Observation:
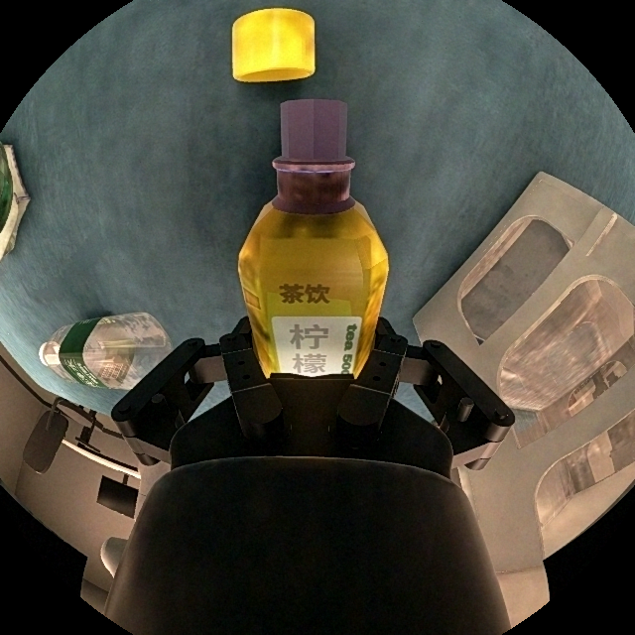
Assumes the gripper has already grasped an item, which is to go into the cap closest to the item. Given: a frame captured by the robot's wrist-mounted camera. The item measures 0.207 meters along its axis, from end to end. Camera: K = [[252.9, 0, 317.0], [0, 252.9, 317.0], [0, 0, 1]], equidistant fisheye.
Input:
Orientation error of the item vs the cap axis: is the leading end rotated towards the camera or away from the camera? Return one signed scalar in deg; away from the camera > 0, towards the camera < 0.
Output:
1

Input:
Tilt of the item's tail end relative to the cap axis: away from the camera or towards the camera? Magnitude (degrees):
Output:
Towards, 1°
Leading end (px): (313, 102)
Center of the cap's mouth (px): (273, 75)
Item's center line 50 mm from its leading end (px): (313, 220)
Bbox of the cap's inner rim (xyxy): [238, 69, 308, 81]
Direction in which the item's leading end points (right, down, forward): [0.01, -0.73, -0.69]
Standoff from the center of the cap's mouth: 11.9 mm
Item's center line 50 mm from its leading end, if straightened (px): (314, 219)
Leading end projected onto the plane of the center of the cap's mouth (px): (314, 73)
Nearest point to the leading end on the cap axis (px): (274, 103)
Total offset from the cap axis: 14.6 mm
